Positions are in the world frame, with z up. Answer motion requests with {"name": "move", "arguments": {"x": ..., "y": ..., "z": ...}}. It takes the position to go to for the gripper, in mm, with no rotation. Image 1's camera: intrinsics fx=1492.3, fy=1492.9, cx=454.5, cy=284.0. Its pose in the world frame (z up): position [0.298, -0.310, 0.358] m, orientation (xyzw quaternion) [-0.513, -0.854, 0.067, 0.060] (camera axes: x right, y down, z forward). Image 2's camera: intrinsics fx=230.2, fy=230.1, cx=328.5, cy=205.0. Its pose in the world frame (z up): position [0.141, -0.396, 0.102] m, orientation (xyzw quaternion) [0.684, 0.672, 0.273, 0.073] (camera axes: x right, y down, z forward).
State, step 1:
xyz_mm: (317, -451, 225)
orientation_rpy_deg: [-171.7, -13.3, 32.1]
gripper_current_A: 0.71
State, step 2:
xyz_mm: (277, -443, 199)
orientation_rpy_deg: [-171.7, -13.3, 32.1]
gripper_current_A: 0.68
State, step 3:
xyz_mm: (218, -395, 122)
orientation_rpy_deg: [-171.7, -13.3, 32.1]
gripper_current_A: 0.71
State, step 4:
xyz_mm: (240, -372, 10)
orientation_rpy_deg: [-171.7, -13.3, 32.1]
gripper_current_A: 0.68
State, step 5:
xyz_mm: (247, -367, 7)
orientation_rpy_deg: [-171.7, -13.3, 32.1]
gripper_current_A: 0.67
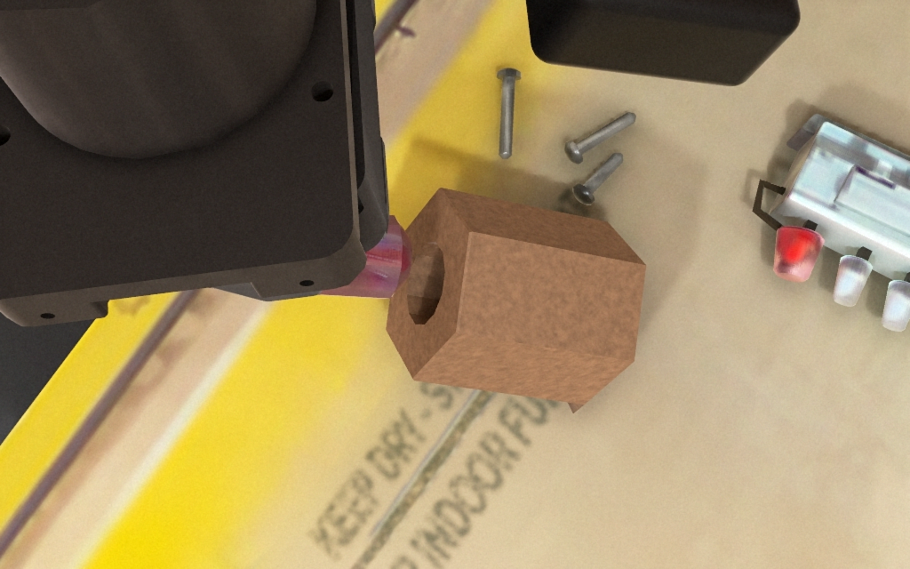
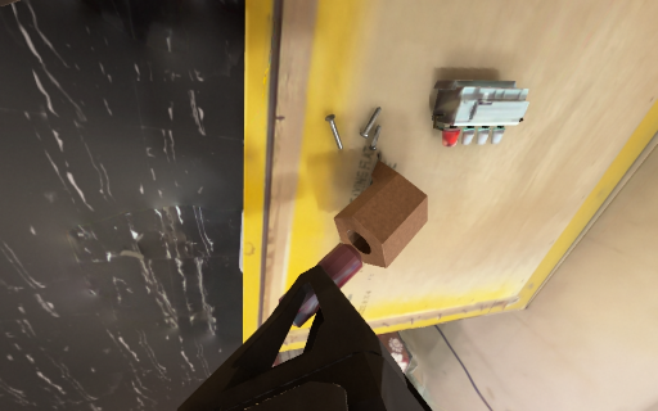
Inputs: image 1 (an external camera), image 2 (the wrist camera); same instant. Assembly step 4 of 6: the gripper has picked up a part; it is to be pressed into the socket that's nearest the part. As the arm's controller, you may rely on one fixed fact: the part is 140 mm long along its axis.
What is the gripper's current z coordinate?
7
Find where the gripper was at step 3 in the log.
(218, -395, 122)
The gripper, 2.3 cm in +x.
{"name": "move", "arguments": {"x": 270, "y": -367, "z": 7}}
